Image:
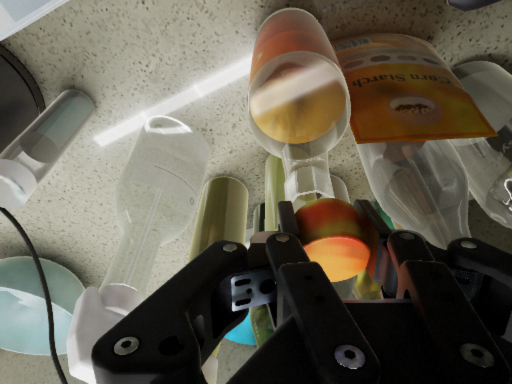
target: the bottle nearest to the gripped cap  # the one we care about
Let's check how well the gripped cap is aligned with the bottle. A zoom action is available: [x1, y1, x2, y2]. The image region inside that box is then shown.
[220, 150, 370, 300]
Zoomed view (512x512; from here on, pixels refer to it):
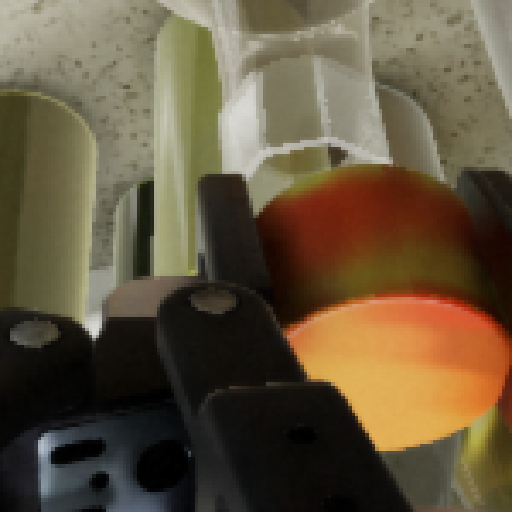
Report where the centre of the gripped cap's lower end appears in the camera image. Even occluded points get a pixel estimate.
(357, 243)
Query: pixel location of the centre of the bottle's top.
(312, 203)
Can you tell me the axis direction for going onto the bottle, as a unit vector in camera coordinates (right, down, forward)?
[0.03, -0.65, 0.76]
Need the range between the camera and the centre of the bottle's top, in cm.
17.5 cm
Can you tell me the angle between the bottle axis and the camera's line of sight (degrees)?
44
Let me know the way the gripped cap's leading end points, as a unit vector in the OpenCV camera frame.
[0.00, -0.66, 0.75]
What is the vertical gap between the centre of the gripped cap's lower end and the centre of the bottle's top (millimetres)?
11
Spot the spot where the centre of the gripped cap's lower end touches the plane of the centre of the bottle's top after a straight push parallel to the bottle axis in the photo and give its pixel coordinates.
(347, 186)
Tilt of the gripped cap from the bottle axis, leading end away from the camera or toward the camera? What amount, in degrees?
1° toward
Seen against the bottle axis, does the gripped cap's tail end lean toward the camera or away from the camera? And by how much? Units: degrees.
1° away
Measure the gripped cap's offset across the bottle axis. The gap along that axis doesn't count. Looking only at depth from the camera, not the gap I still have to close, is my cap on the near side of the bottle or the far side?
It's on the near side.
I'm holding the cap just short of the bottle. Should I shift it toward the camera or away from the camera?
I should shift it away from the camera.
